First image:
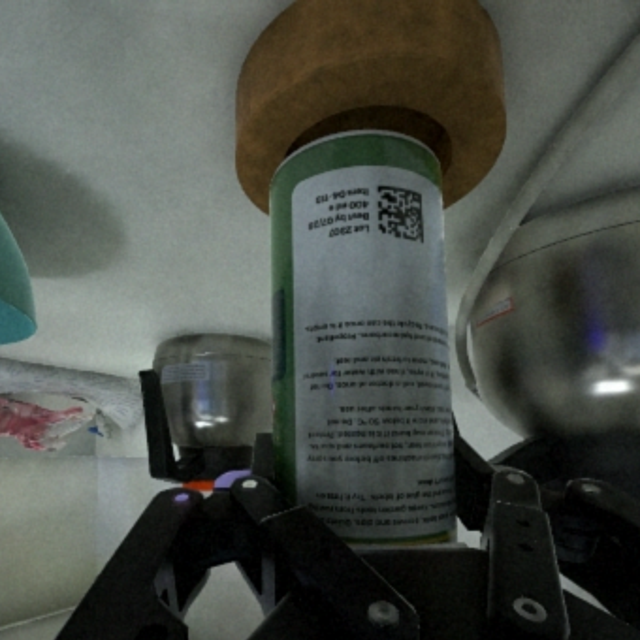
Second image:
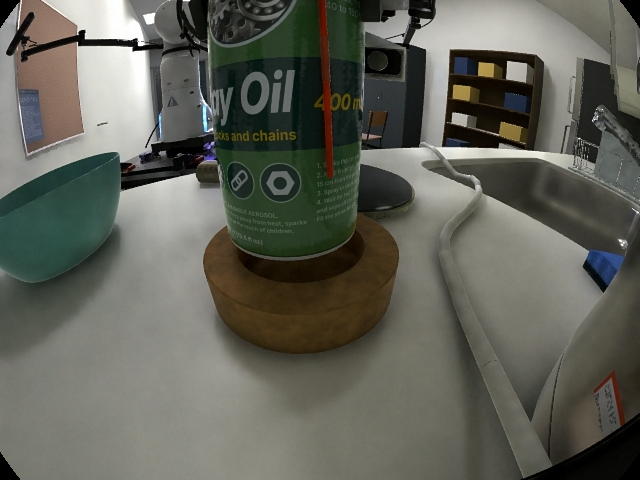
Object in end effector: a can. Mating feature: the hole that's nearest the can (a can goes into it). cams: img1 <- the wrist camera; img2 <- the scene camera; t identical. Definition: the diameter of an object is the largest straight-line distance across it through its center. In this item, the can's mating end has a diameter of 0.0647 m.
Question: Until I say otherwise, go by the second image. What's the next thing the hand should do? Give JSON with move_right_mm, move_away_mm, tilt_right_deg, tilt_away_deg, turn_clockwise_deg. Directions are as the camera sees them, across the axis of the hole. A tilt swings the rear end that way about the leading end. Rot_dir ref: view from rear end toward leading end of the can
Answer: {"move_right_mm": 3.9, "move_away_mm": -3.9, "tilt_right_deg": 0, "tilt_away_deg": 1, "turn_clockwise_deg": 0}
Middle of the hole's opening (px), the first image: [363, 172]
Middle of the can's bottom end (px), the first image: [352, 186]
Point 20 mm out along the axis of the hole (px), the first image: [365, 220]
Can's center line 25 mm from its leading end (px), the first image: [354, 249]
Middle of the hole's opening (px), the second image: [300, 241]
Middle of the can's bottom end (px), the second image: [292, 225]
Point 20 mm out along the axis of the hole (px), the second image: [299, 205]
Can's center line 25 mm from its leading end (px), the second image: [289, 178]
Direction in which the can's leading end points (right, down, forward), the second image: [0.00, 0.85, 0.53]
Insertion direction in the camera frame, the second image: [0.00, 0.86, 0.51]
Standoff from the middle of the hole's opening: 7.6 mm
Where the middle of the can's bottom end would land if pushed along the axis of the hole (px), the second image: [292, 238]
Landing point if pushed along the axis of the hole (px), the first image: [352, 168]
